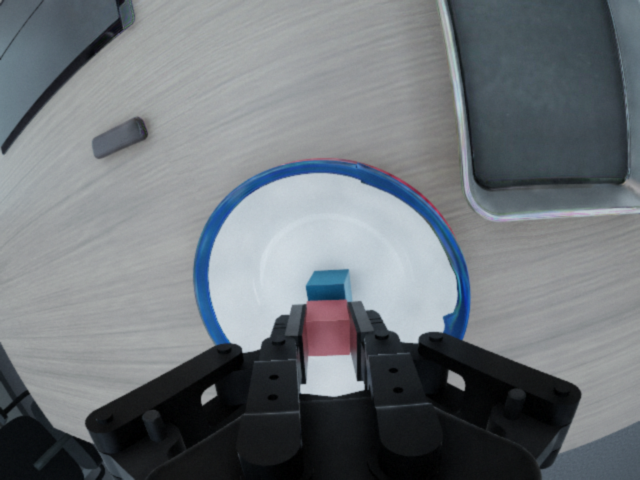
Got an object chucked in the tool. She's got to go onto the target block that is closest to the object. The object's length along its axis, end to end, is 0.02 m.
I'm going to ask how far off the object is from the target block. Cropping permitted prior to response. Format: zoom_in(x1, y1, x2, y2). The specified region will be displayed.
zoom_in(270, 250, 380, 360)
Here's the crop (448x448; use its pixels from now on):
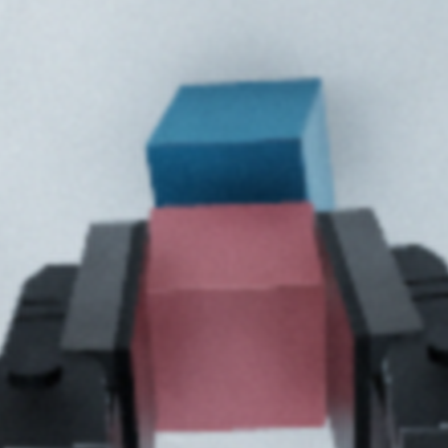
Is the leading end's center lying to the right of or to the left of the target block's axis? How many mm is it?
3.0 mm right
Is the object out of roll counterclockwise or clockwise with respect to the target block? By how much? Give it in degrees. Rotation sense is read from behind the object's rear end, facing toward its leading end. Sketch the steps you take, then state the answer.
Across its leading end, its midline runs from (152, 275) to (314, 269)
Matched to the target block, that would run from (153, 282) to (313, 262)
So it's rolled about 6° clockwise
Answer: 6° clockwise
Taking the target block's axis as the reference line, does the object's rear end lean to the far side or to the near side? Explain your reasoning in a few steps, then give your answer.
Leading end at (233, 273)
20 mm back along its center line: (238, 361)
If it were straight, that would be at (200, 361)
The difference has a component of 11.1 px to the near side
At about 7.06 px/mm, that's 11.1 / 7.06 = 1.6 mm
Its rear end leans asin(1.6 / 20) = 5° that way, so its leading end points to the far side
Answer: Near side
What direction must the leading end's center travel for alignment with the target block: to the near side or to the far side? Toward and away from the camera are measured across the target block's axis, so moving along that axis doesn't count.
Near side
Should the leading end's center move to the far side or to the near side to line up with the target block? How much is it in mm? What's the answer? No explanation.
5.6 mm to the near side
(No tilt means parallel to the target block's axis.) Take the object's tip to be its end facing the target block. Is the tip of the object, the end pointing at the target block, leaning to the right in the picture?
No
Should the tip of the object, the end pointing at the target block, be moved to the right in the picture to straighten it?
Yes
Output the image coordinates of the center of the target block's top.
(231, 214)
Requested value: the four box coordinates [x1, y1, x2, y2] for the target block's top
[141, 137, 318, 283]
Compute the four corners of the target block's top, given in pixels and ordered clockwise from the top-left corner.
(141, 144), (301, 137), (318, 281), (165, 283)
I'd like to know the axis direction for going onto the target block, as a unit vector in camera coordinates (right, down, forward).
[0.21, -0.30, 0.93]
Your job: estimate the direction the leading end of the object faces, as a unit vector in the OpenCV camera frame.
[-0.01, -0.29, 0.96]
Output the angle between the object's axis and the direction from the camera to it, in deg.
30
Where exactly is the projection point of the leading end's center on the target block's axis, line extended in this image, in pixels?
(225, 229)
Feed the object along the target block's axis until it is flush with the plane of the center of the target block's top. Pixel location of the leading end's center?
(239, 256)
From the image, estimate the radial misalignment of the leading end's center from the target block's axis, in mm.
6.3
